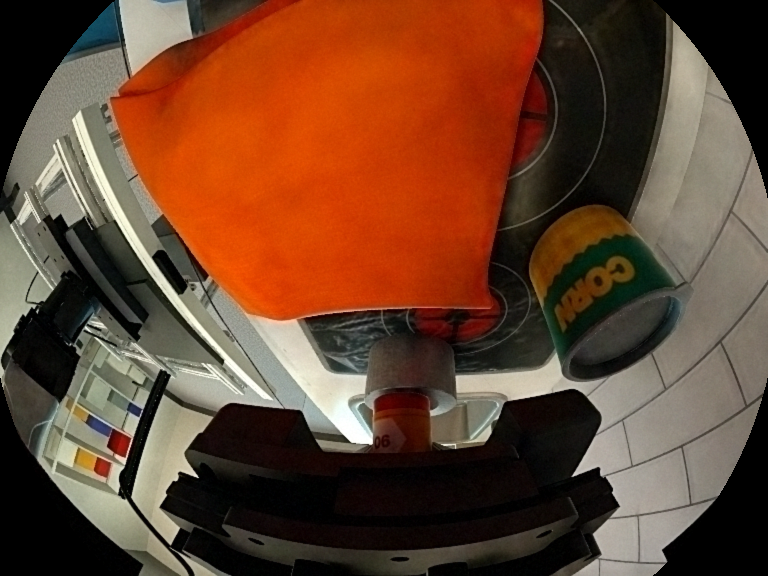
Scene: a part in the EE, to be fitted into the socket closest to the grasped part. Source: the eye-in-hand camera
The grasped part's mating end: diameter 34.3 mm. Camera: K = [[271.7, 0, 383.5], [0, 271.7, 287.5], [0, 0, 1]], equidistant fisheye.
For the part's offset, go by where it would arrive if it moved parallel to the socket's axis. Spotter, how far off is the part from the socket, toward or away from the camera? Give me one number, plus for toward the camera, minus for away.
+12.4 mm
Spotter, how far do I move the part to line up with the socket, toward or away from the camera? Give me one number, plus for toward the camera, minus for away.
-12.4 mm
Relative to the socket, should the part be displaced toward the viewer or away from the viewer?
Away from the viewer
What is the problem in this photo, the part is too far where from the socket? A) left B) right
A
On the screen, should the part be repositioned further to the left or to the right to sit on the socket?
It should be repositioned further to the right.
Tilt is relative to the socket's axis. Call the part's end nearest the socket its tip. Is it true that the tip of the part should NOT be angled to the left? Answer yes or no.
yes
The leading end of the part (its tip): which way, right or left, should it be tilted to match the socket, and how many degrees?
Right, 4°
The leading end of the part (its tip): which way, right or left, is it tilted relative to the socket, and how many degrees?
Left, 4°
